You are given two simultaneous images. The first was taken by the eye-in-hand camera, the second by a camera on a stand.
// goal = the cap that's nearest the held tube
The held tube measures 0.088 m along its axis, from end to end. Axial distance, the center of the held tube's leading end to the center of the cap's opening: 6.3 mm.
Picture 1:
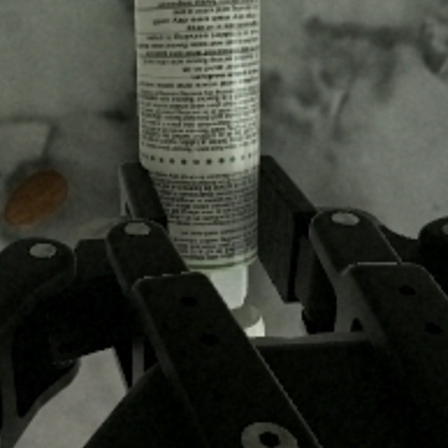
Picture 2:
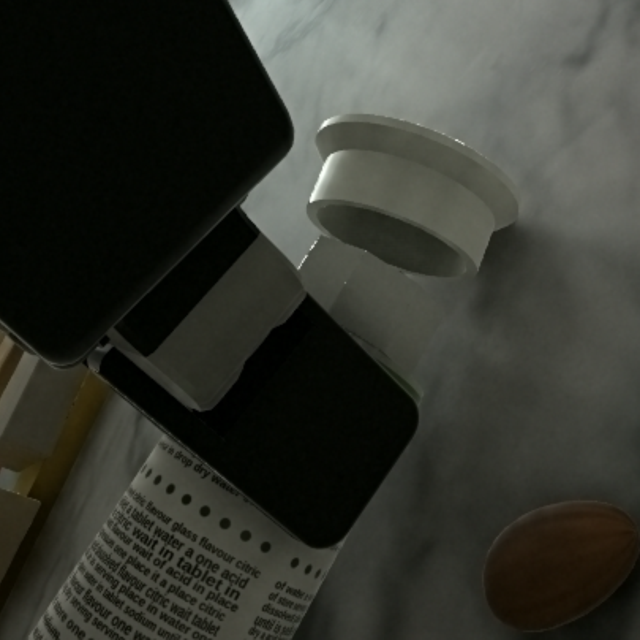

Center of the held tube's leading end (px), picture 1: (201, 294)
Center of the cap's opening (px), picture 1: (205, 317)
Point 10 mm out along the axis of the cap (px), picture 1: (200, 280)
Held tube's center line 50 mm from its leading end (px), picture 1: (198, 104)
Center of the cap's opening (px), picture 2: (391, 243)
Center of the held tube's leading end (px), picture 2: (377, 279)
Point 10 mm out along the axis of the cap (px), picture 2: (368, 301)
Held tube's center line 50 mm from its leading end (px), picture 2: (182, 599)
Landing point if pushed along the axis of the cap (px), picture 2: (392, 242)
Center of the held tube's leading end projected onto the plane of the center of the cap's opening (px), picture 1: (204, 317)

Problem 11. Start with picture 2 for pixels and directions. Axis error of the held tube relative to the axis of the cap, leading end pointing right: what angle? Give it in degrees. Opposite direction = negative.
9.5

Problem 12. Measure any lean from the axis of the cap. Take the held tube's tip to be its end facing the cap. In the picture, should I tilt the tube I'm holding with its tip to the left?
Yes

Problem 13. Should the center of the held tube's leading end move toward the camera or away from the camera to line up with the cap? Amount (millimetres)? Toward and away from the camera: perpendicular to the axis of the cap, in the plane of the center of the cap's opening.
Away, 0.4 mm
